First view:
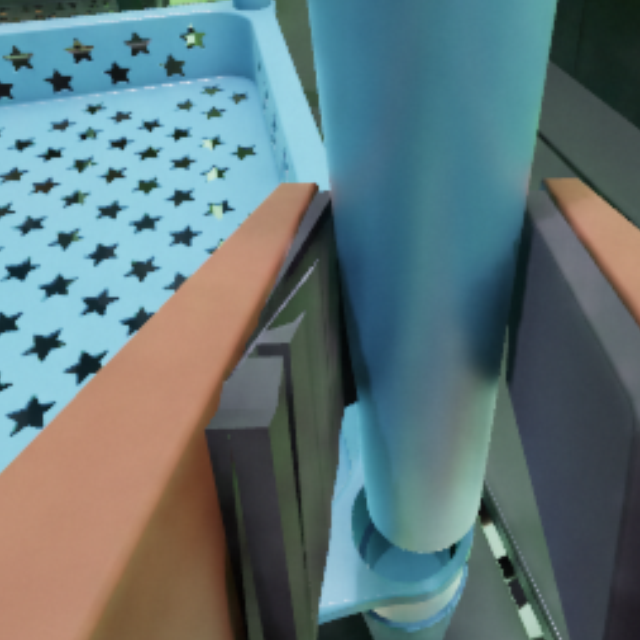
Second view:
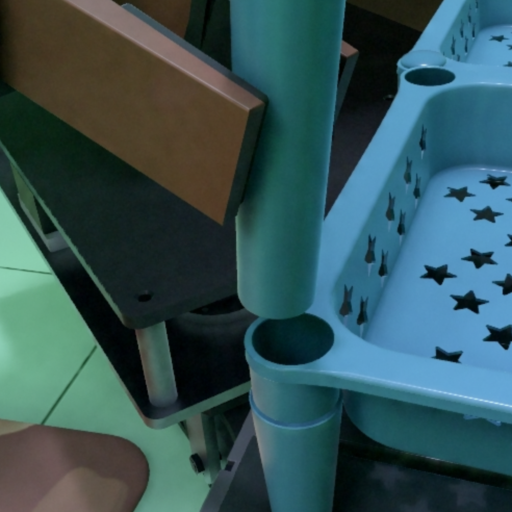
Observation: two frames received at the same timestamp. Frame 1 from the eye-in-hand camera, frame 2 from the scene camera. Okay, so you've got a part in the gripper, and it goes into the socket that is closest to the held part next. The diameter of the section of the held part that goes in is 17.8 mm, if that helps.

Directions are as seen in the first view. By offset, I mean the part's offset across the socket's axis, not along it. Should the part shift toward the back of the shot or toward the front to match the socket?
Toward the back
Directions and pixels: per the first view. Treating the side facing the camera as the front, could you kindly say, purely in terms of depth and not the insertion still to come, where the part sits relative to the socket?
In front of it
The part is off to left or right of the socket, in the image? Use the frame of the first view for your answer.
Right
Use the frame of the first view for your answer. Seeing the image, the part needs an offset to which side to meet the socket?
The left
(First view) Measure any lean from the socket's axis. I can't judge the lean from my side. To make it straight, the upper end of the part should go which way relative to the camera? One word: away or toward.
toward
